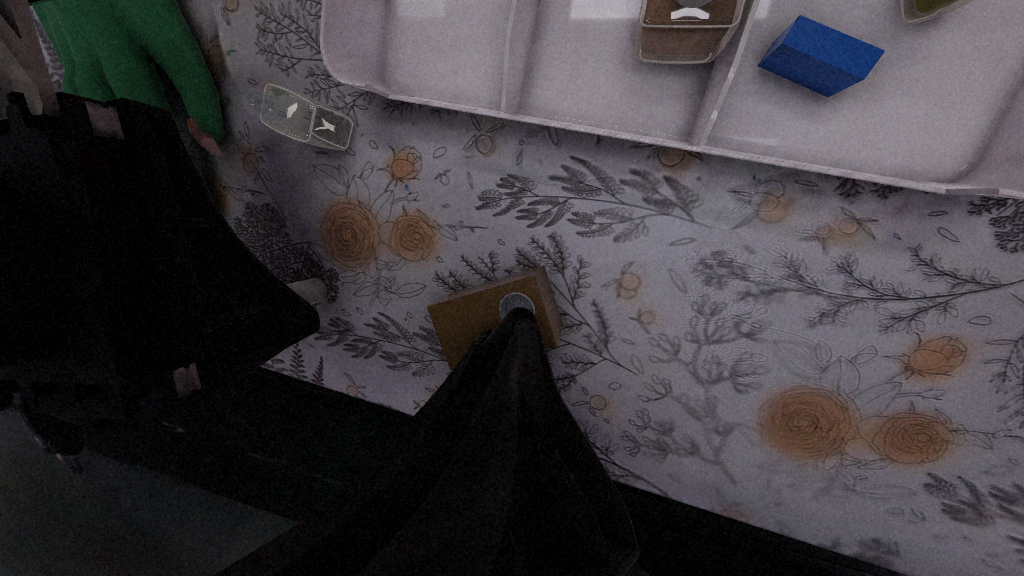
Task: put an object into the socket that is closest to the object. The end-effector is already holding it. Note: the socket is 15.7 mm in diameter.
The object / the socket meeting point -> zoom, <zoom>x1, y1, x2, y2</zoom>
<zoom>490, 260, 590, 360</zoom>
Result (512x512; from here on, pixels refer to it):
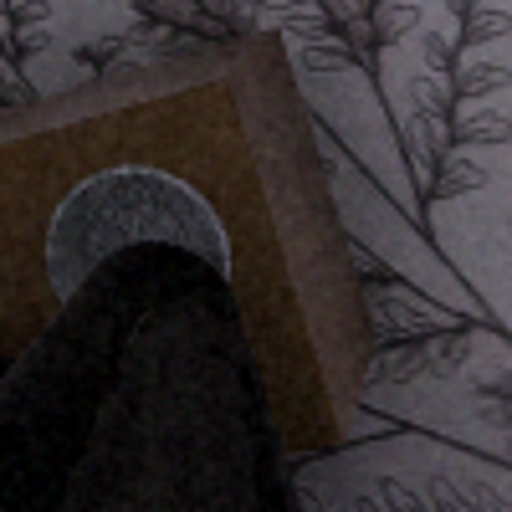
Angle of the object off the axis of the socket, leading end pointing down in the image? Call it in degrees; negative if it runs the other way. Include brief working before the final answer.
Leading end at (160, 318)
30 mm back along its center line: (49, 481)
If it were straight, that would be at (71, 446)
The difference has a component of 38.8 px down in the image
At about 12.74 px/mm, that's 38.8 / 12.74 = 3.0 mm
Its rear end leans asin(3.0 / 30) = 6° that way, so its leading end points up in the image
Answer: -6
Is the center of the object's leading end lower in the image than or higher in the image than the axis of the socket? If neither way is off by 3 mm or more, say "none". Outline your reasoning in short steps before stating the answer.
Leading end at (160, 318), socket at (137, 258)
Gap along the axis ≈ 0.9 mm
Pushed straight in, it lands at (162, 315)
Its miss has a component of 55.0 px down in the image
Scale that way ≈ 10.68 px/mm
Offset = 55.0 / 10.68 = 5.1 mm
Answer: Lower
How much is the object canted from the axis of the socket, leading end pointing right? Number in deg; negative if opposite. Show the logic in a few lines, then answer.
Leading end at (160, 318)
30 mm back along its center line: (49, 481)
If it were straight, that would be at (71, 446)
The difference has a component of 23.8 px left
At about 13.2 px/mm, that's 23.8 / 13.2 = 1.8 mm
Its rear end leans asin(1.8 / 30) = 3° that way, so its leading end points right
Answer: 3
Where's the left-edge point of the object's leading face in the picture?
(80, 310)
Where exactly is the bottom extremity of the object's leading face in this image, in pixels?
(162, 394)
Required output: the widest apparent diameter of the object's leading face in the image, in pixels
168
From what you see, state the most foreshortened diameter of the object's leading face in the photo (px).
146
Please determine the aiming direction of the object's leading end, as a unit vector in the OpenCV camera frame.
[0.30, -0.31, 0.90]
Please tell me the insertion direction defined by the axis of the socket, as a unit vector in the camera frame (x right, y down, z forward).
[0.24, -0.21, 0.95]
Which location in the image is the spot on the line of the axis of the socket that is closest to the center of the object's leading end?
(134, 261)
